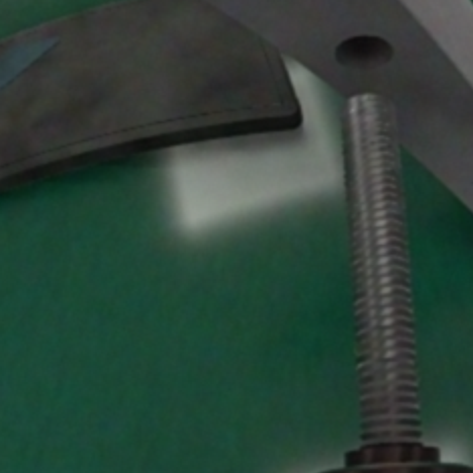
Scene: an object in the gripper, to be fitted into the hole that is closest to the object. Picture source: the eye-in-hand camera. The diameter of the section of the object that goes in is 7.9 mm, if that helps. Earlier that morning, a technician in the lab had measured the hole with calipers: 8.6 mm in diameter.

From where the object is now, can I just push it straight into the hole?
Not yet. Swing the object's rear end 3.5° further from the camera, pivoting on its leading end. Move the object 3.3 mm nearer to the camera. Then slide it straight in.
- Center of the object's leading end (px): (367, 110)
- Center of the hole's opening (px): (364, 53)
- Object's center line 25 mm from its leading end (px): (378, 250)
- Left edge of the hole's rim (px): (334, 55)
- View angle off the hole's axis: 47.9°

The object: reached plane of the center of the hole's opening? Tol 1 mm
No
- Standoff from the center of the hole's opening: 9.6 mm
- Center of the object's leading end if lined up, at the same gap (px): (367, 98)
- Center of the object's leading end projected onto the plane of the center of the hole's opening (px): (364, 65)
